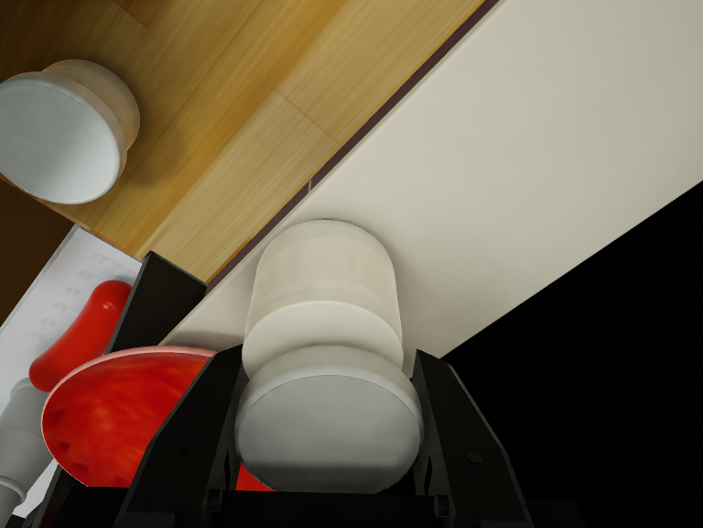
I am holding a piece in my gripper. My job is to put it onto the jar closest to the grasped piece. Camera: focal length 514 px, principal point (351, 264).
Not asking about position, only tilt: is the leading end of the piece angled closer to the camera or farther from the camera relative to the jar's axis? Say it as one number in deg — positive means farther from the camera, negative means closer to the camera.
8

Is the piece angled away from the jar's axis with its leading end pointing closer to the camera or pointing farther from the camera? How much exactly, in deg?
farther, 8 degrees

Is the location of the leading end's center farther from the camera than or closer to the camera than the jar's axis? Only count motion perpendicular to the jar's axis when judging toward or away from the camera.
farther

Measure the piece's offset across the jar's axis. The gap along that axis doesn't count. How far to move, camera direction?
13 mm toward the camera.

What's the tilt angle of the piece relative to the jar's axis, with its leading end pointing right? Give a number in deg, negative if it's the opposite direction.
0

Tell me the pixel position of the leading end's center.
(330, 416)

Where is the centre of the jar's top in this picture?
(323, 362)

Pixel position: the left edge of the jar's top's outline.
(240, 361)

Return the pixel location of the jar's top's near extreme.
(324, 301)

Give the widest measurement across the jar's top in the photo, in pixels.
161 px

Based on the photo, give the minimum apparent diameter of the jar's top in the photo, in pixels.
109 px

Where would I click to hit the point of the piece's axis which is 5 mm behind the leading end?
(329, 431)

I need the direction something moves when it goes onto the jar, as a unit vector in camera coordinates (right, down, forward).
[-0.02, -0.60, 0.80]

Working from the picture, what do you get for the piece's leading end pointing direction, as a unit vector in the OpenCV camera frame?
[-0.02, -0.49, 0.87]

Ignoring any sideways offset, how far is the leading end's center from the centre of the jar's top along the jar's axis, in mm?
6 mm

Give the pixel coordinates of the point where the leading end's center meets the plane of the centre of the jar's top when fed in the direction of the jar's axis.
(330, 396)

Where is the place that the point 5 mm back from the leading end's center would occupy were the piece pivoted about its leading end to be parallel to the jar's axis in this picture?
(329, 433)
